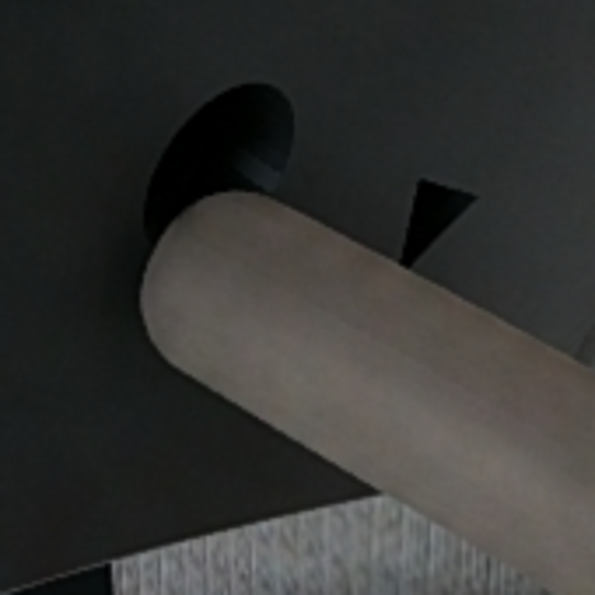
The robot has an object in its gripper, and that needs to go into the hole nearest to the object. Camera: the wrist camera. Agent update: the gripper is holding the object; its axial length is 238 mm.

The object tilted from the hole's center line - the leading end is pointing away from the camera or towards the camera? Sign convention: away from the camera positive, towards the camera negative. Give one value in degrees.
1

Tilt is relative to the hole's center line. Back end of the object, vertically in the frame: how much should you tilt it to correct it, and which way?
6°, down

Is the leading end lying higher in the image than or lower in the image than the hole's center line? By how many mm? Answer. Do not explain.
lower, 7.2 mm

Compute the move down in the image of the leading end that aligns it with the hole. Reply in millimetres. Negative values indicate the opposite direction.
-7.2

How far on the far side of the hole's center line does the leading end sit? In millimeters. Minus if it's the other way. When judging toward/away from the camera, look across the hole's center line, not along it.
1.2

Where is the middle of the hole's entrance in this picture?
[220, 174]

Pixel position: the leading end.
[186, 261]

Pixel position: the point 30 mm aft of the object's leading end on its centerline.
[448, 399]

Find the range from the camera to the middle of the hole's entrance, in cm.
10.3 cm

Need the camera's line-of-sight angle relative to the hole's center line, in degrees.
49 degrees

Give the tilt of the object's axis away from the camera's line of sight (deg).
49 degrees

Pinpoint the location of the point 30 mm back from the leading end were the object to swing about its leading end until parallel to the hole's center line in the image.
[429, 436]

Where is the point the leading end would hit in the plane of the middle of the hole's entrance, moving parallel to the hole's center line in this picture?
[176, 253]
